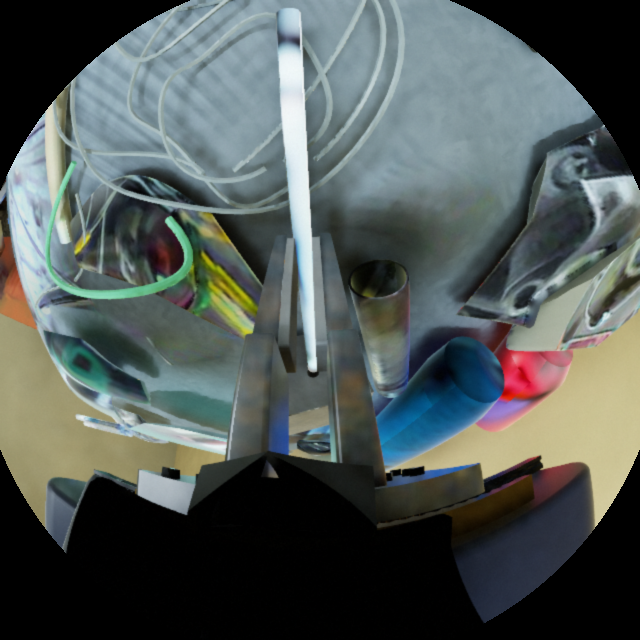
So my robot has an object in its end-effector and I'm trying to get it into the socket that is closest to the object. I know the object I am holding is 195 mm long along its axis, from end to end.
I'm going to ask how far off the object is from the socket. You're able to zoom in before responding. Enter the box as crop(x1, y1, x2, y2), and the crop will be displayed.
crop(270, 310, 370, 410)
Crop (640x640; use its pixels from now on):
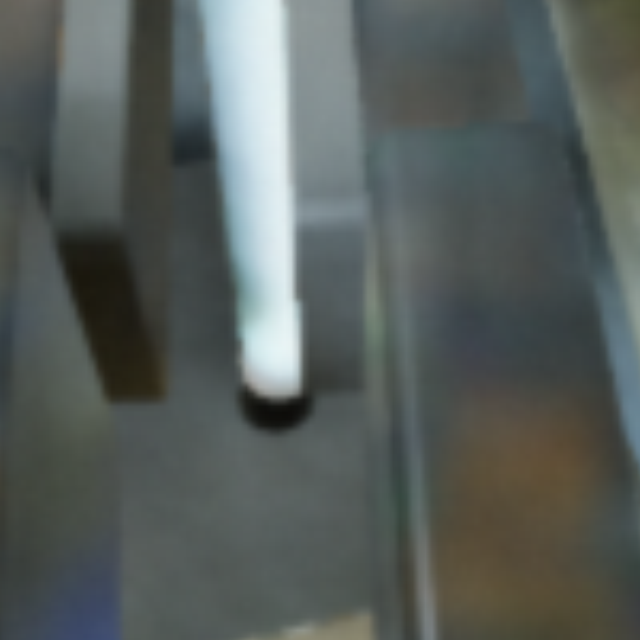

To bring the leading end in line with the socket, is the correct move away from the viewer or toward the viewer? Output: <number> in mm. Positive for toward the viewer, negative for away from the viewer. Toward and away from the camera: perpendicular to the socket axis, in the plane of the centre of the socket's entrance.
3.2

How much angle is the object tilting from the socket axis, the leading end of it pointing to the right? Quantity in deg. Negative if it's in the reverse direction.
1.6

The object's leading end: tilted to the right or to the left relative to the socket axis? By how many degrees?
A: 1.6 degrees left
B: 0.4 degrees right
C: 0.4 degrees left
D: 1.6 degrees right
D

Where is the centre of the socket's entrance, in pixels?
[275, 398]

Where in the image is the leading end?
[279, 372]

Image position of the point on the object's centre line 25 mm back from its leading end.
[266, 242]

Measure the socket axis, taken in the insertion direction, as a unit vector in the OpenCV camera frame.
[0.00, 0.68, 0.74]

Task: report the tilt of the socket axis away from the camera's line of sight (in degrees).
29.9

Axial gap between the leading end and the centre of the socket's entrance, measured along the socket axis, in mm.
0.3 mm

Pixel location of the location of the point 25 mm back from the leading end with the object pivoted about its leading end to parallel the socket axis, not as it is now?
[273, 244]

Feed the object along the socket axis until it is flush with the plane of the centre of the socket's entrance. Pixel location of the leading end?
[279, 373]
